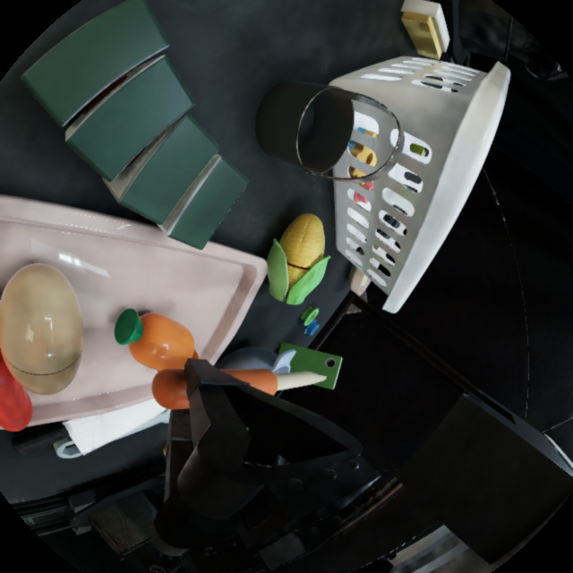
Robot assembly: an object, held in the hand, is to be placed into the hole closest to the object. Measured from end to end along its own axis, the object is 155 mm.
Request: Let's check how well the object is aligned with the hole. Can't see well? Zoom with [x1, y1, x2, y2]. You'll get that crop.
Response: [260, 330, 360, 430]
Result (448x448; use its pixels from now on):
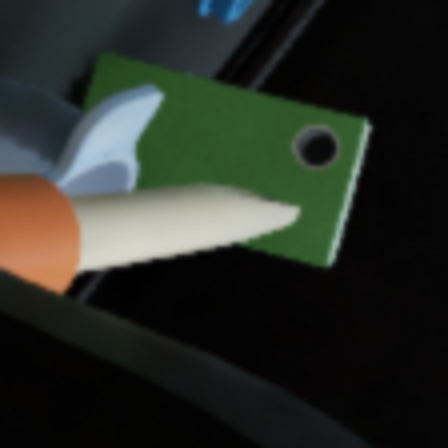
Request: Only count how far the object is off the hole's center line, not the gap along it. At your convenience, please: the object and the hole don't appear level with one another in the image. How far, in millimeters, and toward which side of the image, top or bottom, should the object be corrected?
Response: Toward the top, 19.5 mm
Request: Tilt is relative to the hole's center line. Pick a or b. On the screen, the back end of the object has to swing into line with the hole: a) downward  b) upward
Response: b
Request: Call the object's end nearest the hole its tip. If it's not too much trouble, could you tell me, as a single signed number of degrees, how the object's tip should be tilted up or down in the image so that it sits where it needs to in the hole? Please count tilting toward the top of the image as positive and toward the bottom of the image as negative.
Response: -3.6°
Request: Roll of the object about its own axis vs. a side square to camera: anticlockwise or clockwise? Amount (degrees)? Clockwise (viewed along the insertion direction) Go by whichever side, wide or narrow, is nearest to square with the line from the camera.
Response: Clockwise, 25.5 degrees
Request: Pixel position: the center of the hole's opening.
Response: x=316, y=147
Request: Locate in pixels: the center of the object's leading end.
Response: x=271, y=205
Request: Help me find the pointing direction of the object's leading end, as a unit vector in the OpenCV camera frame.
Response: [0.59, 0.23, 0.77]
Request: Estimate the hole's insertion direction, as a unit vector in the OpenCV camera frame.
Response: [0.24, 0.35, 0.91]
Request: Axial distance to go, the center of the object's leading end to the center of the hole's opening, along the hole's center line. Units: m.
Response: Hard to tell from nearly end-on: about 0.1430 to 0.1820 m. A look from the side would settle it.
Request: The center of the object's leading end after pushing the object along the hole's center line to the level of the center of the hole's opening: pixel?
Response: x=316, y=203
